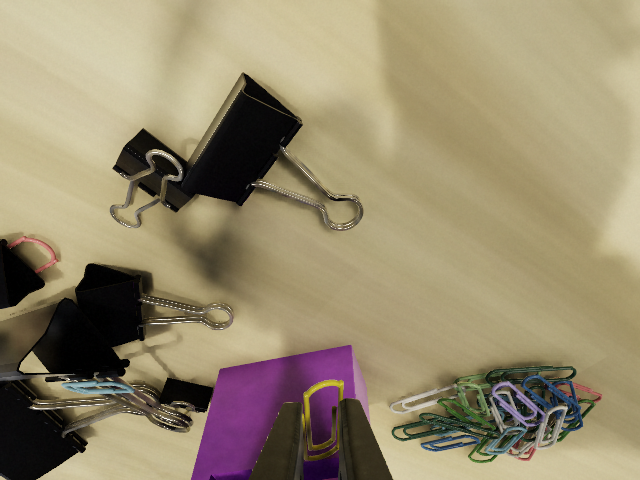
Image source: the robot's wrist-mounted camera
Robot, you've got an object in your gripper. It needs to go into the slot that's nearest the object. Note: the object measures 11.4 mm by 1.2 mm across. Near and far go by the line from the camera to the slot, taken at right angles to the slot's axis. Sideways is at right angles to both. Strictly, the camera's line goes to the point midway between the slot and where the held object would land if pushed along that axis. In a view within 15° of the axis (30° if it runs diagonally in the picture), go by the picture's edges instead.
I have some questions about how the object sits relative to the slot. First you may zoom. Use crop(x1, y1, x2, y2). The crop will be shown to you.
crop(200, 300, 380, 480)
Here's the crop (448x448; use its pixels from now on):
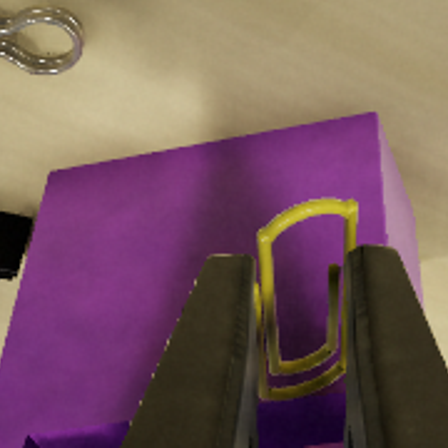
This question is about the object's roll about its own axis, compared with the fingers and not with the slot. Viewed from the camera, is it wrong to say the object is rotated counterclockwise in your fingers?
No
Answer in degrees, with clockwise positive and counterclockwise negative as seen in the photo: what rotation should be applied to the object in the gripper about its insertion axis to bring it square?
+18°
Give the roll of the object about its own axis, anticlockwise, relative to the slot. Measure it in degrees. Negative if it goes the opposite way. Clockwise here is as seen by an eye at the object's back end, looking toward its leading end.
17
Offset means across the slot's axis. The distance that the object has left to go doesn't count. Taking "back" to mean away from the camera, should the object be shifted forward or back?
forward
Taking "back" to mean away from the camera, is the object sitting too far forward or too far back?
too far back
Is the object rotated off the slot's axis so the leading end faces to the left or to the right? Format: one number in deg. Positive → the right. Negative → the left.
-10
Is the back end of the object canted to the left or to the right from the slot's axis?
right
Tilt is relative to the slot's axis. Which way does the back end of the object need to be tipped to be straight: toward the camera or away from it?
The back end needs to be tipped away from the camera.
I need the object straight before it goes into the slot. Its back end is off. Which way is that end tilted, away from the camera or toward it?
Toward the camera.
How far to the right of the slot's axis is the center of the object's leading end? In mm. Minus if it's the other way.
3.2
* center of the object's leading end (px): (304, 391)
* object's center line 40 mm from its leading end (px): (300, 215)
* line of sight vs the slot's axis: 29°
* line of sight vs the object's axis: 20°
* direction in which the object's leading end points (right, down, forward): [0.01, 0.77, 0.64]
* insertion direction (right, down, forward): [0.28, 0.79, 0.55]
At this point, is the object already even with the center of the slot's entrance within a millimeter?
yes
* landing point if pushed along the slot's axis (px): (306, 395)
